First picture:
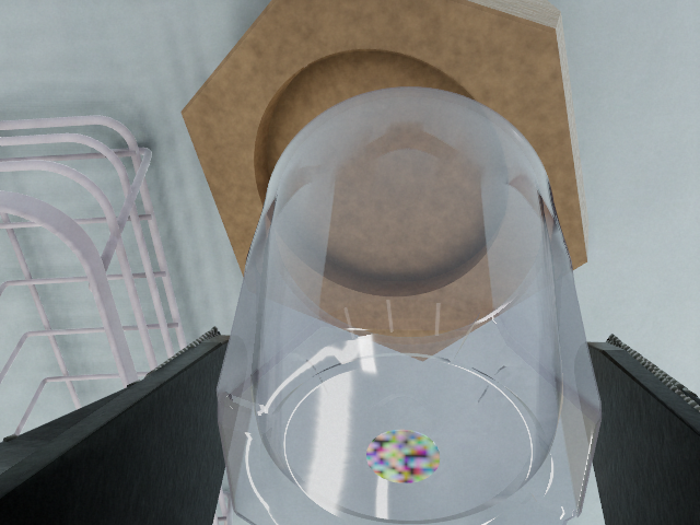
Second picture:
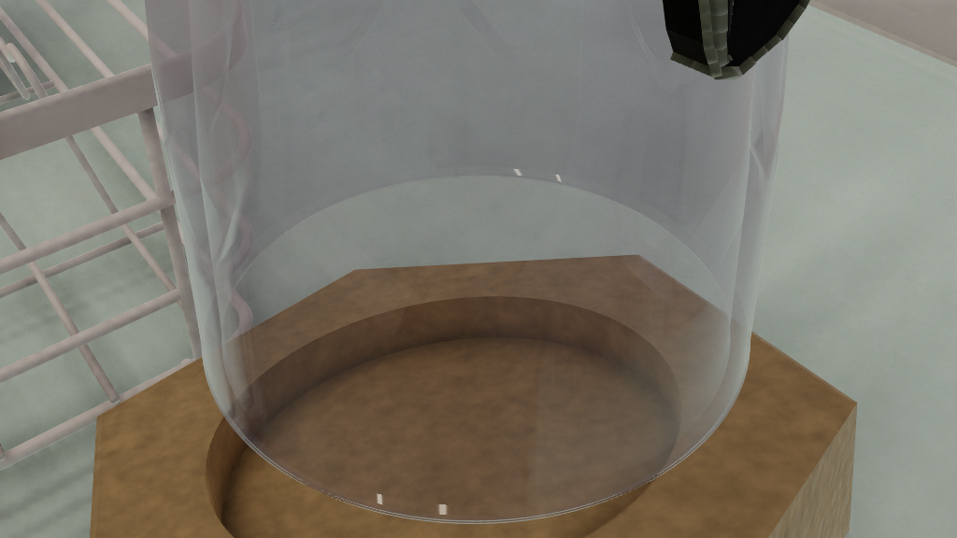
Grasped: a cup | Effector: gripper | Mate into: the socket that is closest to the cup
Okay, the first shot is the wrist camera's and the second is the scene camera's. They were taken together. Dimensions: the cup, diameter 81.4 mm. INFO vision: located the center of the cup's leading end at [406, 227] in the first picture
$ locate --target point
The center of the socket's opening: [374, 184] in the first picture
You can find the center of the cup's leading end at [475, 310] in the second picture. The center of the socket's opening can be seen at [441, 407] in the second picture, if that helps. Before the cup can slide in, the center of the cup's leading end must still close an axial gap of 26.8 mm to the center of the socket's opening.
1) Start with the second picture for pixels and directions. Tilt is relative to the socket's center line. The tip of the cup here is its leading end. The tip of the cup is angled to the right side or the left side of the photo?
It is angled to the left side.
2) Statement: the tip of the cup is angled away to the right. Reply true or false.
false
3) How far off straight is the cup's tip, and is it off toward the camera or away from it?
12°, away from the camera
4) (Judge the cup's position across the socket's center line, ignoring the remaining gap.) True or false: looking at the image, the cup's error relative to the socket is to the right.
True
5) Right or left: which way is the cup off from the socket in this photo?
It's off to the right.
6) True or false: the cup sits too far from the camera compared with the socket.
False
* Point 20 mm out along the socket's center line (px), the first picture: [355, 209]
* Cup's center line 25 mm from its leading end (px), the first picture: [405, 272]
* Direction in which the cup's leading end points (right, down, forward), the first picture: [0.08, -0.50, 0.86]
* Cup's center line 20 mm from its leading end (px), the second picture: [474, 200]
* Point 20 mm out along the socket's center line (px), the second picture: [424, 312]
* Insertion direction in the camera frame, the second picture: [0.14, 0.89, 0.43]
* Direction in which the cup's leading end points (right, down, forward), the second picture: [0.01, 0.80, 0.60]
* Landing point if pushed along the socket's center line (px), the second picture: [497, 450]
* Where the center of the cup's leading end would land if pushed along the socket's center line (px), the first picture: [427, 190]
